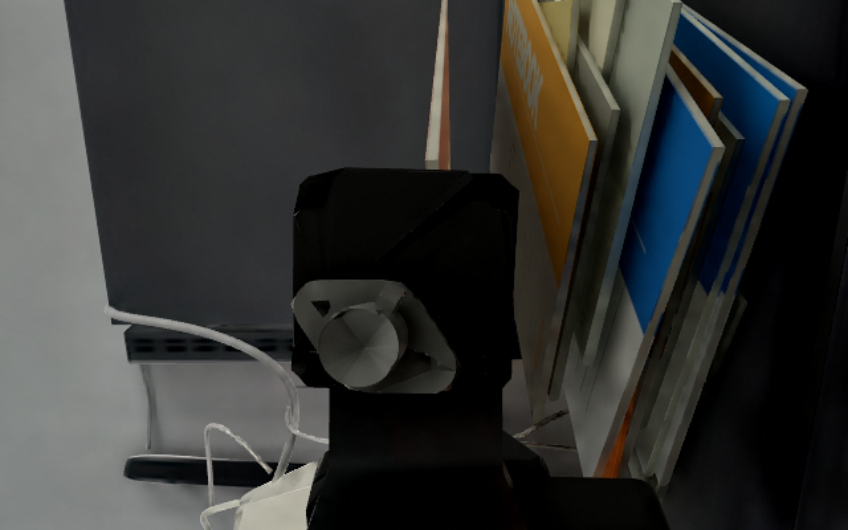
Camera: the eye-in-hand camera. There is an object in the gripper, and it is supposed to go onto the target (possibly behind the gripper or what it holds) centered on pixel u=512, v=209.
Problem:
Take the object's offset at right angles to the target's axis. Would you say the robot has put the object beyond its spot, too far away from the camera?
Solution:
No
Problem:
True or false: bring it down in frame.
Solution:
False
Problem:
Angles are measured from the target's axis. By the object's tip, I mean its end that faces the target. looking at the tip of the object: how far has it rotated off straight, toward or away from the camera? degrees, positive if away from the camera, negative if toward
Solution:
-4°
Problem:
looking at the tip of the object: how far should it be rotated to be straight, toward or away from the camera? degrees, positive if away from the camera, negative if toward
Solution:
+4°
